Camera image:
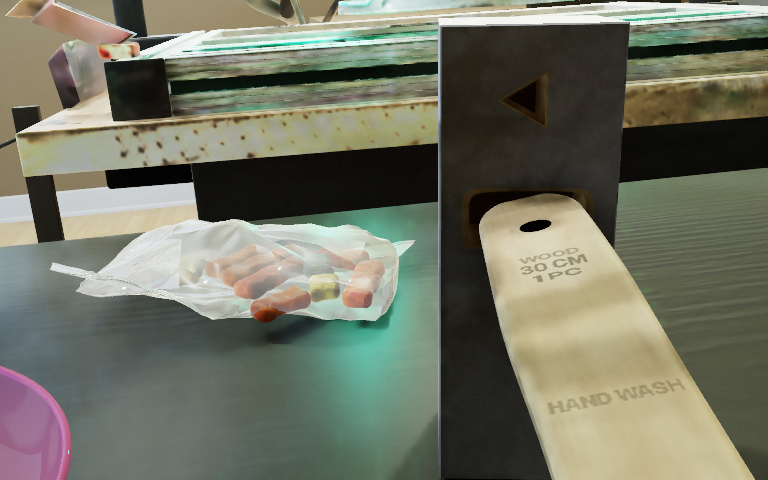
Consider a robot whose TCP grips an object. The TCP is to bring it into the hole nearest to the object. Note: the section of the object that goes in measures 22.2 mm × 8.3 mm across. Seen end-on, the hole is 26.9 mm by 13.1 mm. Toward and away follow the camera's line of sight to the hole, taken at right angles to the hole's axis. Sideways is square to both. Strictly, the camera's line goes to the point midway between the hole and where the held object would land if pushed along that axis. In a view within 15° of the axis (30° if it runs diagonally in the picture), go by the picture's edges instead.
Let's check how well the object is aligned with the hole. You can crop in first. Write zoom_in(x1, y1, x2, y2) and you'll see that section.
zoom_in(390, 130, 670, 410)
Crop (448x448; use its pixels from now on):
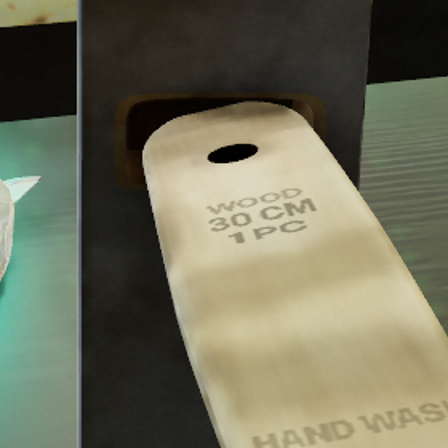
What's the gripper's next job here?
Turn the object 13.0° clockwise, as seen from its tail end. Move the object 3.1 mm to the far side. Then slide it straight in.
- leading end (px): (215, 132)
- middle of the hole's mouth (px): (218, 141)
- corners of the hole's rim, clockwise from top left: (126, 98), (315, 97), (310, 184), (125, 184)
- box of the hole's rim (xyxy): [125, 97, 315, 184]
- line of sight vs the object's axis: 17.0°
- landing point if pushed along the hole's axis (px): (211, 122)
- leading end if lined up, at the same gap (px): (222, 151)
